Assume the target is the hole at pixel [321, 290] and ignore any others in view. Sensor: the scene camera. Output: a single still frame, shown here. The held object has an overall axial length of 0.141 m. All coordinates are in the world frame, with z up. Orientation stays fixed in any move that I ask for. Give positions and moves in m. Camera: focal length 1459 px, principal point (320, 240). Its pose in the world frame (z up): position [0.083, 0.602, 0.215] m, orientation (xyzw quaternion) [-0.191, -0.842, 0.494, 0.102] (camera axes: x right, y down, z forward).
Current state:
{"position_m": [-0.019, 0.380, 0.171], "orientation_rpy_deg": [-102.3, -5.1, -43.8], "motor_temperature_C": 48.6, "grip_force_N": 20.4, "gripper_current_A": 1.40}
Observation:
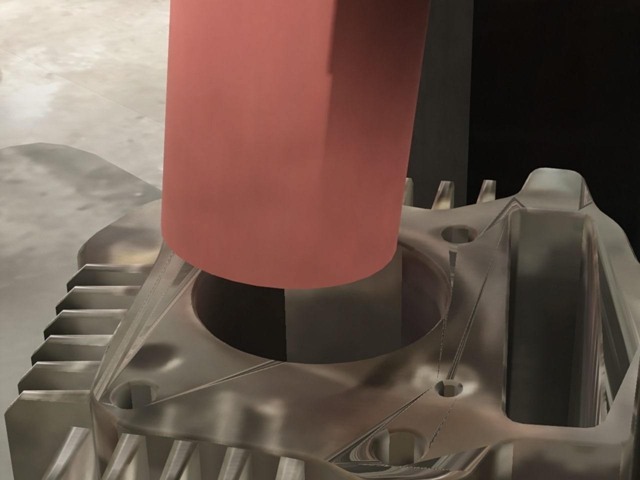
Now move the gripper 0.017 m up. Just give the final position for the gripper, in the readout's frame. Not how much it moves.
[-0.019, 0.380, 0.188]
